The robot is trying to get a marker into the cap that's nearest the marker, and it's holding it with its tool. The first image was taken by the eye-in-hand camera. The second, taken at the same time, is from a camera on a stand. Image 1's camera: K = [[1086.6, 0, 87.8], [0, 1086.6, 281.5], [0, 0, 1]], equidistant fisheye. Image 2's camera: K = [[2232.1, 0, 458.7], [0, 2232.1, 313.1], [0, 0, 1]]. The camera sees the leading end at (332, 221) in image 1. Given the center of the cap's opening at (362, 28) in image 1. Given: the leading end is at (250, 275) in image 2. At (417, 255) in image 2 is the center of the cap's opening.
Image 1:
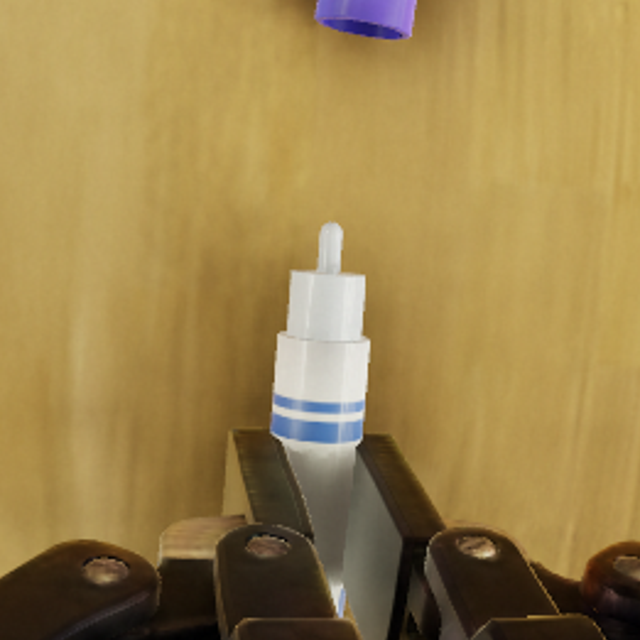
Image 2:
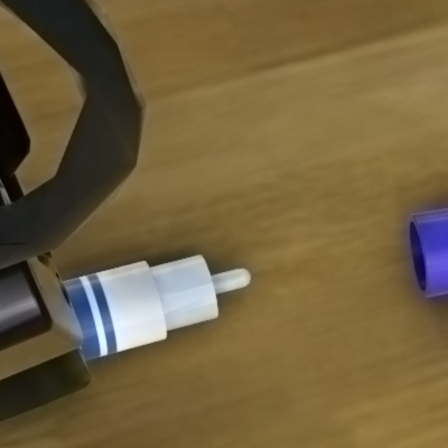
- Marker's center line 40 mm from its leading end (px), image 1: (312, 481)
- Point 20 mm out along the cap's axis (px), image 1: (340, 155)
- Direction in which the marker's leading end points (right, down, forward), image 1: [0.05, -1.00, -0.08]
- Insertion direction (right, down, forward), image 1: [0.18, -0.98, -0.11]
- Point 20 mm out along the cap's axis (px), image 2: (307, 275)
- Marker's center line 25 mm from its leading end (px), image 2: (112, 311)
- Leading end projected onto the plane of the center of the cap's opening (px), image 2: (418, 245)
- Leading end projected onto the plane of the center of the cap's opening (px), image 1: (366, 26)

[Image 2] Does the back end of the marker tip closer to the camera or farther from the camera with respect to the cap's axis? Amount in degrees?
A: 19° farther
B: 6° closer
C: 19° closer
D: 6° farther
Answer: B

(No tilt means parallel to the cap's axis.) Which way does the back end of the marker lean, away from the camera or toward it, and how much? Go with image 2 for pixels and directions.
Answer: Toward the camera, 6 degrees.

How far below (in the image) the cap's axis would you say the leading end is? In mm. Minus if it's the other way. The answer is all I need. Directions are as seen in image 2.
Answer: -1.8

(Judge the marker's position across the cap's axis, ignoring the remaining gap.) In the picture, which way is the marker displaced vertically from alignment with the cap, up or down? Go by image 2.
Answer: Up

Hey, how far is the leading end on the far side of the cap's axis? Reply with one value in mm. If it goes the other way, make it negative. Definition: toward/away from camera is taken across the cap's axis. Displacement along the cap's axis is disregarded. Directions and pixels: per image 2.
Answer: -2.3

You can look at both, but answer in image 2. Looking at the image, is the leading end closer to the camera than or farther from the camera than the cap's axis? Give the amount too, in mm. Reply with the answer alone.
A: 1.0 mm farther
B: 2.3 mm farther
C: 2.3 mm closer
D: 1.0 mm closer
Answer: C

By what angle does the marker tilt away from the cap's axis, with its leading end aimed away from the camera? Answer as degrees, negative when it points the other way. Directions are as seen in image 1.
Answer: 0
